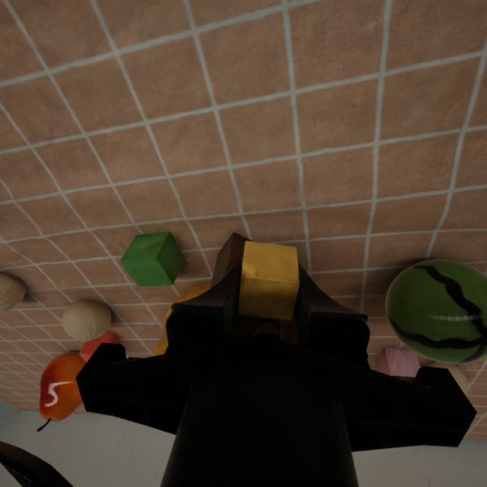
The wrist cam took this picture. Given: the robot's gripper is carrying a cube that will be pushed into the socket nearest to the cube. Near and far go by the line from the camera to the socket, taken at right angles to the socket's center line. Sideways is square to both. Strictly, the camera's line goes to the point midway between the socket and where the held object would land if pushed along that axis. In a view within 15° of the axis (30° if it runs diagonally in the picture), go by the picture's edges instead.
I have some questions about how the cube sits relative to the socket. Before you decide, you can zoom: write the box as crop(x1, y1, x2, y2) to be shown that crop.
crop(210, 230, 360, 380)
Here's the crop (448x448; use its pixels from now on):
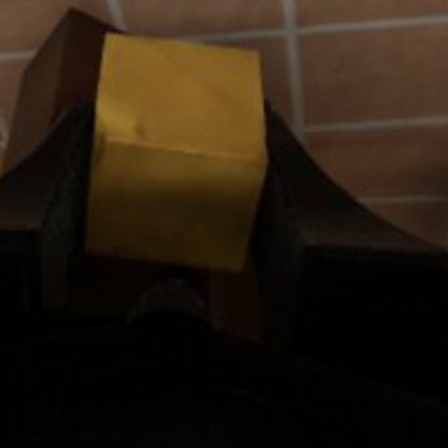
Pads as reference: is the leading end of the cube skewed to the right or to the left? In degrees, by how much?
4.6° left
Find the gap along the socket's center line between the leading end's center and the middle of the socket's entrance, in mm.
9.4
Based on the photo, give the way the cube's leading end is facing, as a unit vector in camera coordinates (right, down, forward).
[-0.07, 0.79, 0.61]
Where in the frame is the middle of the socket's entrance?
(144, 222)
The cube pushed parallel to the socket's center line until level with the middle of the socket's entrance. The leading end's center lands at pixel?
(144, 223)
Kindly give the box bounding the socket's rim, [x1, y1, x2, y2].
[67, 133, 208, 318]
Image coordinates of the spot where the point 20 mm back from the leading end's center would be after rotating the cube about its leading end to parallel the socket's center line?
(213, 158)
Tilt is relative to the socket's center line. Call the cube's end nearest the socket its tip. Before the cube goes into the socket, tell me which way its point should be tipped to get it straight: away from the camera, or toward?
Toward
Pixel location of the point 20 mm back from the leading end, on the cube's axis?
(175, 142)
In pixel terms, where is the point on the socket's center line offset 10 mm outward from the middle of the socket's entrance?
(166, 201)
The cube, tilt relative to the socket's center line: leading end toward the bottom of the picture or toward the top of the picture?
down
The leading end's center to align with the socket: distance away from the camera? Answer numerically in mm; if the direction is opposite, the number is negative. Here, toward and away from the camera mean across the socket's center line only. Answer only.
0.3
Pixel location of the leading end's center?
(164, 203)
